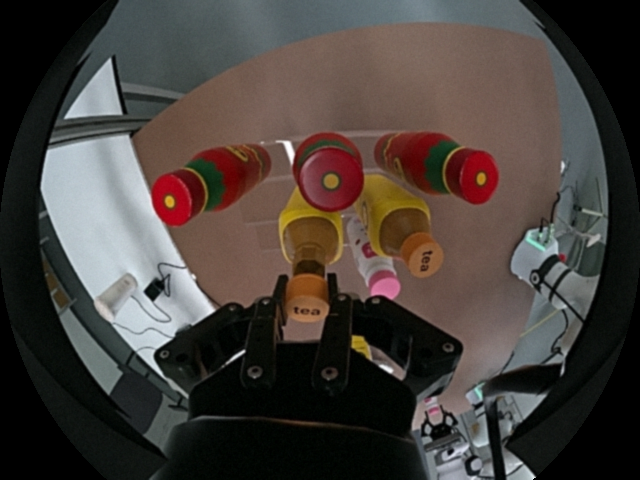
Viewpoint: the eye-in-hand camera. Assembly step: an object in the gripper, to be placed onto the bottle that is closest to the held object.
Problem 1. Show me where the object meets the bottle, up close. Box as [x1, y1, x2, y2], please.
[240, 250, 340, 350]
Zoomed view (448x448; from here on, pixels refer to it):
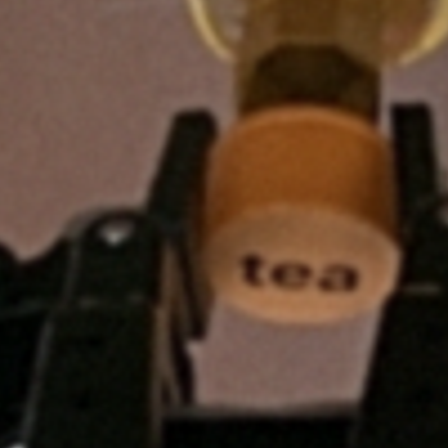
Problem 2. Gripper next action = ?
Tilt the object's back end 2° left and 11° toward the camera, pivoting on its leading end. Shift the object 9 mm toward the camera. Then guide it straight on.
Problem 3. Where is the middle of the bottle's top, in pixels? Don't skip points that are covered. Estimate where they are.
(307, 98)
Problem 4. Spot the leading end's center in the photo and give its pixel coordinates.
(304, 167)
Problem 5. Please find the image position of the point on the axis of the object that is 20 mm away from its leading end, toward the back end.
(301, 267)
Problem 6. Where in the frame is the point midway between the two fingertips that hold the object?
(307, 164)
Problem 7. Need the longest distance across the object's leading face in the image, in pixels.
191 px
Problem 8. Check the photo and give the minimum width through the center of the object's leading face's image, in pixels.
123 px
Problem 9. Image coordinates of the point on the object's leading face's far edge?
(299, 224)
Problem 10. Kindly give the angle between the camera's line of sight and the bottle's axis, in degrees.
34°
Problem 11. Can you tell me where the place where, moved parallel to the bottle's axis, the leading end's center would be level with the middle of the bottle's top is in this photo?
(306, 140)
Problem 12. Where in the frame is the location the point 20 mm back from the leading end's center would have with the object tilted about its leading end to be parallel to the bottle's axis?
(298, 249)
